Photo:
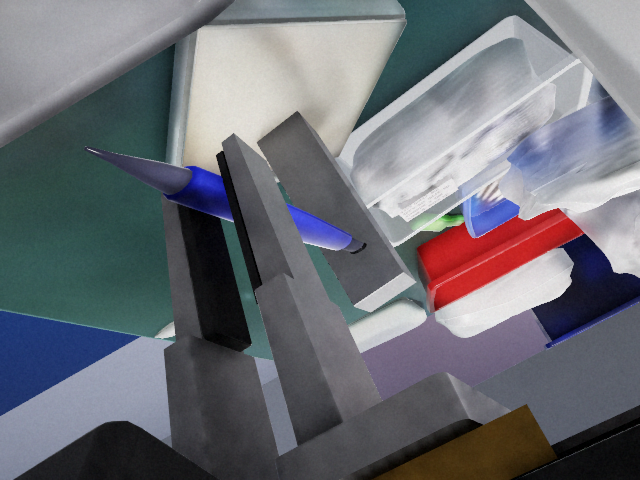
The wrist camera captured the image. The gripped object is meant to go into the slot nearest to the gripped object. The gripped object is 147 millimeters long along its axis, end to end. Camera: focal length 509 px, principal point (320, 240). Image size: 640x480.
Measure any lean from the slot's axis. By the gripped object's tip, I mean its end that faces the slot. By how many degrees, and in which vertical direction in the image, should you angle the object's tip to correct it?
5° down
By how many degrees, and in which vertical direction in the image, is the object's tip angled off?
5° up
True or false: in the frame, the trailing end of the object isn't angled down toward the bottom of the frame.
False
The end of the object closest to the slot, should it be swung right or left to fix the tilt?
It should be swung left.
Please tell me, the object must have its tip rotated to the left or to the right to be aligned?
To the left.
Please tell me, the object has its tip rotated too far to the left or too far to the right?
Too far to the right.
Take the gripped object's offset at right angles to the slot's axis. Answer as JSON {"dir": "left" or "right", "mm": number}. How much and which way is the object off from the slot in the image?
{"dir": "right", "mm": 3.1}
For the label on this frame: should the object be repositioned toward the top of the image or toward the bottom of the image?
Top
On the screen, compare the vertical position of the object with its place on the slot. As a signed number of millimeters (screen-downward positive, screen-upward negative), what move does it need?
-2.1 mm
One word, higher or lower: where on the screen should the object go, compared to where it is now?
higher
